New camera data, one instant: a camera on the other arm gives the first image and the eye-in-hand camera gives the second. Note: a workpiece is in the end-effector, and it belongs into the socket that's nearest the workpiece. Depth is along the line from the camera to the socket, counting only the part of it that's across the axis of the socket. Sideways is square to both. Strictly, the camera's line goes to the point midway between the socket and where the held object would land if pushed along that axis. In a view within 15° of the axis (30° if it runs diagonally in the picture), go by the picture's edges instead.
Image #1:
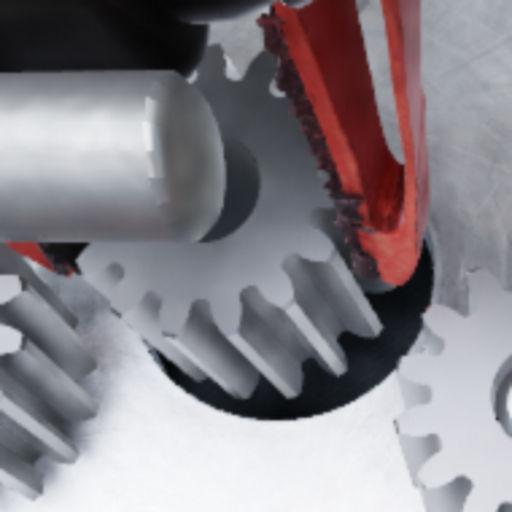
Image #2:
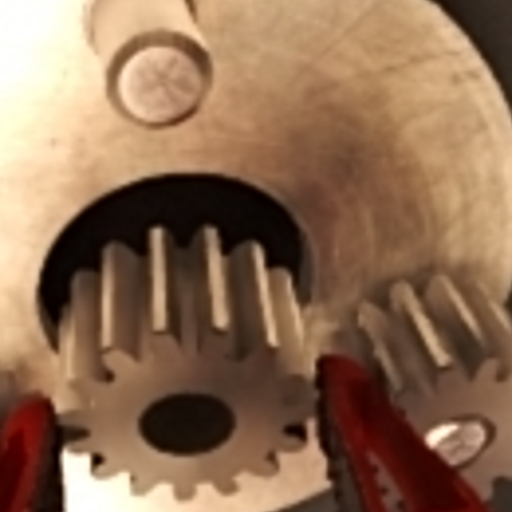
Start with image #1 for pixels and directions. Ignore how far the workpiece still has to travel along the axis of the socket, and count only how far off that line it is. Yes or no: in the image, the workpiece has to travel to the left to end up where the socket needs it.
No
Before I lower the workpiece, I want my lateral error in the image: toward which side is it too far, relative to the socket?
The left.
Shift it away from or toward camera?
Away
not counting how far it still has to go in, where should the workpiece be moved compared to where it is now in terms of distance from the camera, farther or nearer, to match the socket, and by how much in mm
farther, 1.8 mm
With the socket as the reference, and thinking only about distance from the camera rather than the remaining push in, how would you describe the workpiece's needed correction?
Further from the camera
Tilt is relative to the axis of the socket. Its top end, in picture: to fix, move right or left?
right
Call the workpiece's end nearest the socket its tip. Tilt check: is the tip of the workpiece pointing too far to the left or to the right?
right
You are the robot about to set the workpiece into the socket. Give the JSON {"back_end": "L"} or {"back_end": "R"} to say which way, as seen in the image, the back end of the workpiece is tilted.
{"back_end": "L"}
